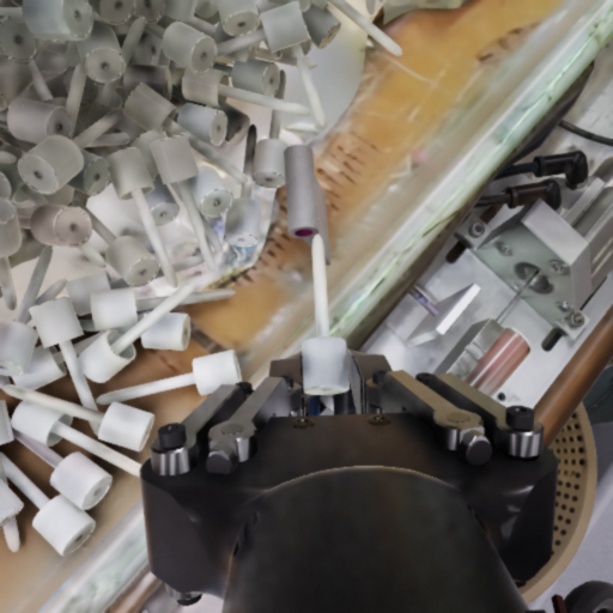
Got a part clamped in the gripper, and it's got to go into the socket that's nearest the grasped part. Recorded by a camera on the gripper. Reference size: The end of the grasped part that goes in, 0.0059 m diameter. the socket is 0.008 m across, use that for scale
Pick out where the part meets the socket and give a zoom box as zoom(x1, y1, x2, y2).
zoom(270, 210, 390, 330)
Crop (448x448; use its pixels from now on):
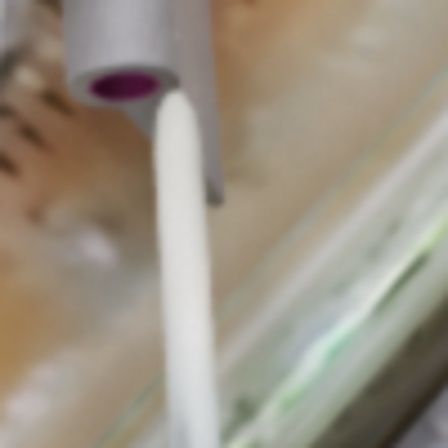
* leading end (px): [174, 93]
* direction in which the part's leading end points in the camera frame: [-0.05, -0.94, 0.34]
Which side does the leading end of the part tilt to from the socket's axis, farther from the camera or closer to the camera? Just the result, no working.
farther
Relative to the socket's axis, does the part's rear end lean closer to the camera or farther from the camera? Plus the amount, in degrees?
closer, 4.5°
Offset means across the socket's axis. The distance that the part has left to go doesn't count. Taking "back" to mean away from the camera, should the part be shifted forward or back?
back
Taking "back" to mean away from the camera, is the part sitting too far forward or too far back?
too far forward
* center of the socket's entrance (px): [123, 86]
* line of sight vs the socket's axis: 66.9°
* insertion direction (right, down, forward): [-0.06, -0.96, 0.26]
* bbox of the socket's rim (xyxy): [92, 74, 155, 98]
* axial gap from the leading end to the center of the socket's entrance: 2.7 mm
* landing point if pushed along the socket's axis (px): [173, 73]
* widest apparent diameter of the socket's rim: 62 px
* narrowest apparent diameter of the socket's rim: 24 px
